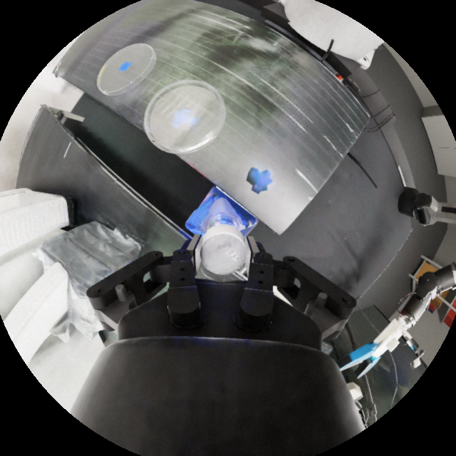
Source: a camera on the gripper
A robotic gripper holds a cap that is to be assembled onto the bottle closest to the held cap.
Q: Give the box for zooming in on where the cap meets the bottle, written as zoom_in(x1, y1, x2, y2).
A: zoom_in(180, 190, 280, 290)
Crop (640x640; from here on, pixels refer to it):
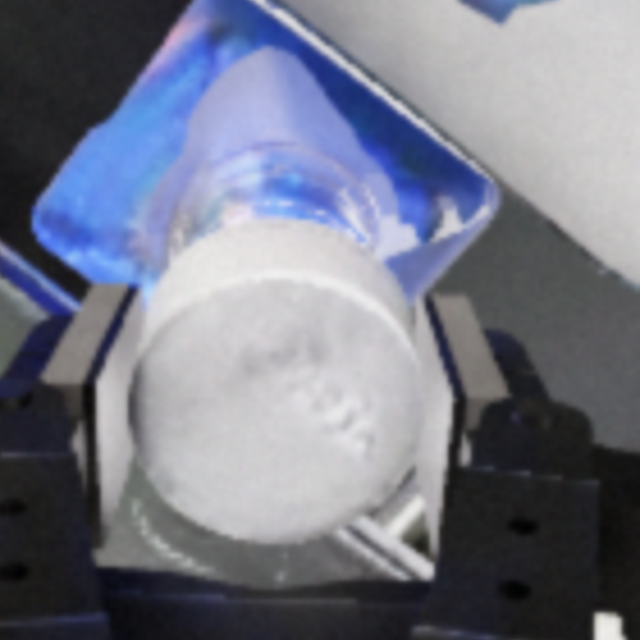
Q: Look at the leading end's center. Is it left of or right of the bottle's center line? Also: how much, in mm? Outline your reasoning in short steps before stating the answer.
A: Leading end at (277, 348), bottle at (279, 298)
Gap along the axis ≈ 13.3 mm
Pushed straight on, it lands at (278, 317)
Its miss has a component of 1.2 px left
Scale that way ≈ 6.26 px/mm
Offset = 1.2 / 6.26 = 0.2 mm
So: Left, 0.2 mm
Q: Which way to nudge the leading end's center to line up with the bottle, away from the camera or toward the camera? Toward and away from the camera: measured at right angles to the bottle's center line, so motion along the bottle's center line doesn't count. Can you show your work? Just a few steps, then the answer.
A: Leading end at (277, 348), bottle at (279, 298)
Gap along the axis ≈ 13.3 mm
Pushed straight on, it lands at (278, 317)
Its miss has a component of 18.4 px away from the camera
Scale that way ≈ 5.88 px/mm
Offset = 18.4 / 5.88 = 3.1 mm
So: Toward
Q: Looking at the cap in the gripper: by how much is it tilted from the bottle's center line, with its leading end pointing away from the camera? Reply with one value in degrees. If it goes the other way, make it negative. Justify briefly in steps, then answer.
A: Leading end at (277, 348)
20 mm back along its center line: (277, 408)
If it were straight, that would be at (277, 405)
The difference has a component of 2.2 px away from the camera
At about 6.86 px/mm, that's 2.2 / 6.86 = 0.3 mm
Its tail end leans asin(0.3 / 20) = 1° that way, so its leading end points toward the camera
So: -1
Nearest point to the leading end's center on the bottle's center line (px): (279, 328)
